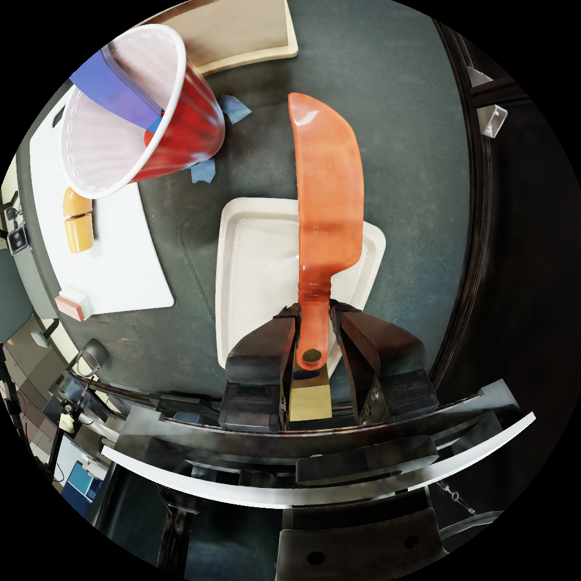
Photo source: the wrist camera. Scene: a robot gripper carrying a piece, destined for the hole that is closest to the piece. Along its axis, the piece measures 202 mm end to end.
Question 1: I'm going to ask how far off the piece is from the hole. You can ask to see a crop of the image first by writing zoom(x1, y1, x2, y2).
zoom(190, 280, 350, 440)
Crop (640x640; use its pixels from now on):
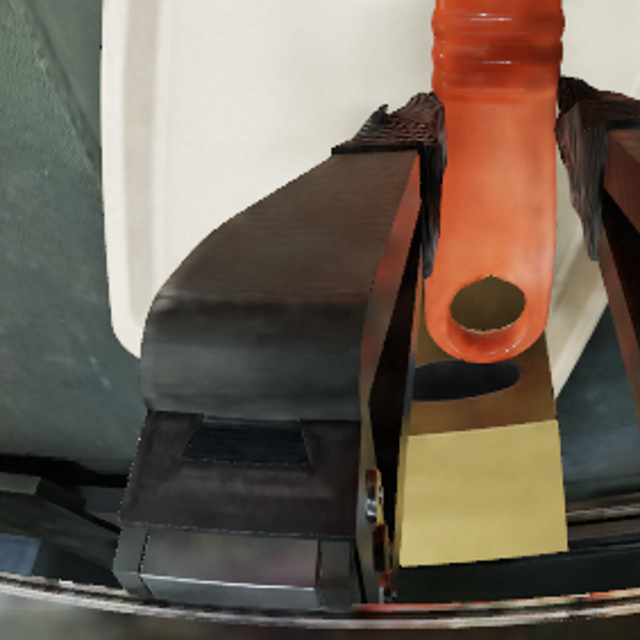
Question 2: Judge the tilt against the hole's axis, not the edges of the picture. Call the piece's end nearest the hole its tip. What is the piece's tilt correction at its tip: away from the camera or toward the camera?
The tip needs 2.5° away from the camera.
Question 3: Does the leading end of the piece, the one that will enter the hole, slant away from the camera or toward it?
toward
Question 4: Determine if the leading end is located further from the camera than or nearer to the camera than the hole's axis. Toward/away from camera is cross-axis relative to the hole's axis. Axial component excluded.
Further
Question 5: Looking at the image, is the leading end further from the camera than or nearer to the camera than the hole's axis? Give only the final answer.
Further
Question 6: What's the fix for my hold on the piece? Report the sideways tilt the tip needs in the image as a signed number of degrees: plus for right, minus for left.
10.9°
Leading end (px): (482, 355)
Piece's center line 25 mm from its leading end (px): (490, 265)
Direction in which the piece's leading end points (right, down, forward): [-0.01, 0.91, 0.42]
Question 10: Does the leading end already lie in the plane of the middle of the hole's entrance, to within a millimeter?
Yes
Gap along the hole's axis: 1 mm
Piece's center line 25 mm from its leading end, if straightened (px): (467, 272)
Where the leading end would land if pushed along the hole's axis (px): (482, 357)
